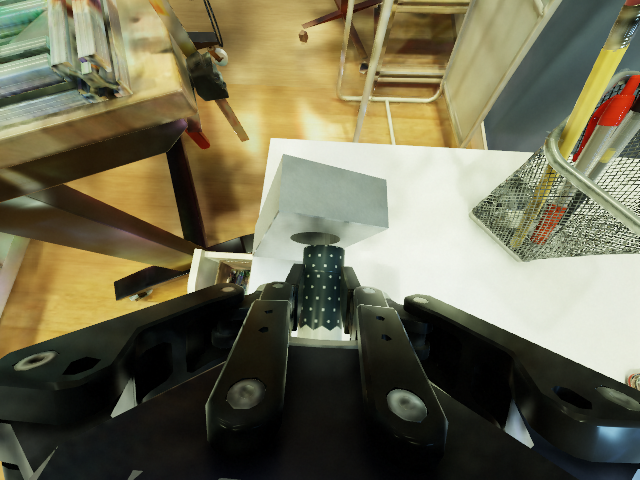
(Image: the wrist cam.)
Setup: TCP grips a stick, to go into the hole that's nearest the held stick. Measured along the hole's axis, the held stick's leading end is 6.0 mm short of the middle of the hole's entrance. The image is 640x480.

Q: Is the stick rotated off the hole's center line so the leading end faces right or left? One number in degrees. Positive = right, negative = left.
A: 1

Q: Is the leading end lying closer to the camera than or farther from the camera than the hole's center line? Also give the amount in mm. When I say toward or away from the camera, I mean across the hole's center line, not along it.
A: Can't tell exactly from this view: probably between 8.0 mm closer and 3.0 mm farther. I'd look again from closer, or from another side.

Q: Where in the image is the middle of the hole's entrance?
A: (315, 239)

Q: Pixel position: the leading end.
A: (324, 249)

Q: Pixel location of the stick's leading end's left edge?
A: (303, 248)

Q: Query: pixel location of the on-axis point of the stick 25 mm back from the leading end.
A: (322, 289)

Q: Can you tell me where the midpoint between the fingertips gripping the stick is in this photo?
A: (322, 282)

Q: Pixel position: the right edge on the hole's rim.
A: (340, 240)

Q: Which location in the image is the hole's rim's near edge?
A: (315, 231)

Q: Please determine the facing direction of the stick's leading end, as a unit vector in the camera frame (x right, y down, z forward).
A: [0.04, -0.97, 0.24]

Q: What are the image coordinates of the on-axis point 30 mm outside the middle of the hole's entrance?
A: (313, 287)

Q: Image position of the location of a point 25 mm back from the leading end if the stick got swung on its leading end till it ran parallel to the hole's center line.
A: (323, 289)

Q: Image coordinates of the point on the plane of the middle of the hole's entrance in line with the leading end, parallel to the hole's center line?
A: (324, 239)

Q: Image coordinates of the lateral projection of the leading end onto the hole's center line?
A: (315, 248)
